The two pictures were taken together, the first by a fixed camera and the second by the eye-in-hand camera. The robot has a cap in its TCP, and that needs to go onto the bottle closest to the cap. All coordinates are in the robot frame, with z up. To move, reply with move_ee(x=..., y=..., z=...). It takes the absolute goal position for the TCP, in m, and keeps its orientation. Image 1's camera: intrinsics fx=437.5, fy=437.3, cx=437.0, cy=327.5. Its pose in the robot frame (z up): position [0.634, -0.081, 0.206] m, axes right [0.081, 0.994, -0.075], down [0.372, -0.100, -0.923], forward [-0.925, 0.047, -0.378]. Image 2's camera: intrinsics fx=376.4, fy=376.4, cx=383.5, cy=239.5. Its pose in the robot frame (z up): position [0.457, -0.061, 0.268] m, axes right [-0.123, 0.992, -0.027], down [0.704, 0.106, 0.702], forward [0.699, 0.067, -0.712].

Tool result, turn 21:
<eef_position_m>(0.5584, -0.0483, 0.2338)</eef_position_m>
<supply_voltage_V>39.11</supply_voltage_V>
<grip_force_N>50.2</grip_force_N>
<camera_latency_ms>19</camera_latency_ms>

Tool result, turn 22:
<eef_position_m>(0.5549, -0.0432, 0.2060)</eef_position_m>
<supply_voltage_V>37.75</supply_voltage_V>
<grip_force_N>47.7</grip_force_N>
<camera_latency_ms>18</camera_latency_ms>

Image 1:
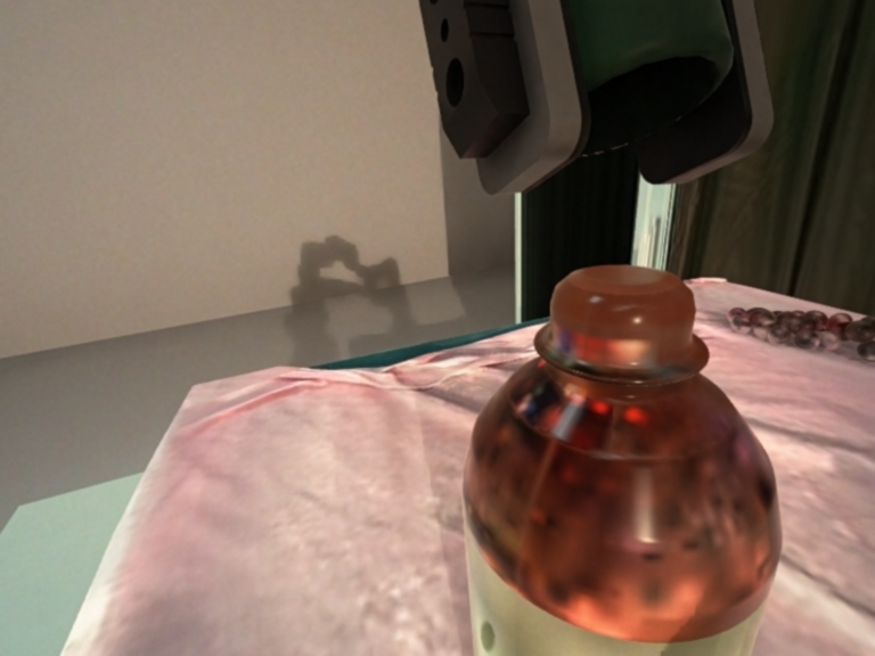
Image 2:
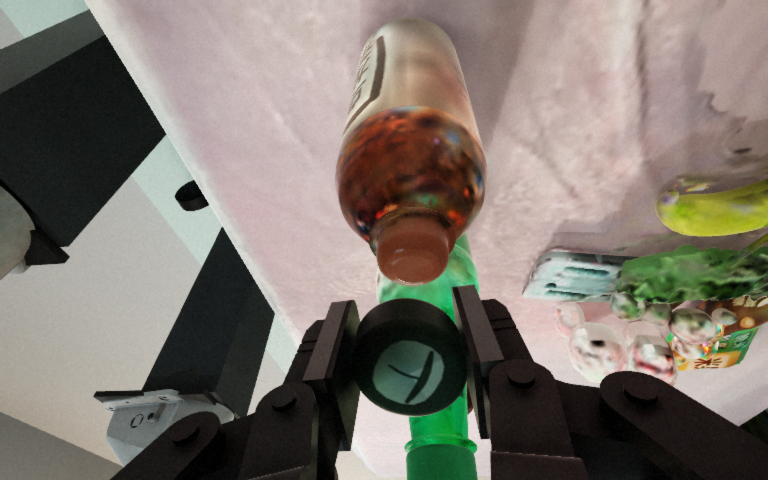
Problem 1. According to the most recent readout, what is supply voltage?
37.75 V
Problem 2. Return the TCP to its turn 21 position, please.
move_ee(x=0.5584, y=-0.0483, z=0.2338)
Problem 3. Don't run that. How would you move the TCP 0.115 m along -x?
move_ee(x=0.4399, y=-0.0432, z=0.2060)
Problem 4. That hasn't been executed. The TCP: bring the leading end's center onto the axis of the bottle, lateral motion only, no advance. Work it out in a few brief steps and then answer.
Now at (0.5549, -0.0432, 0.2060)
Move by (-0.0009, 0.0021, 0.0000)
x: 0.5549 - 0.0009 = 0.5540
y: -0.0432 + 0.0021 = -0.0411
z: 0.2060 + 0.0000 = 0.2060
Answer: move_ee(x=0.5540, y=-0.0411, z=0.2060)
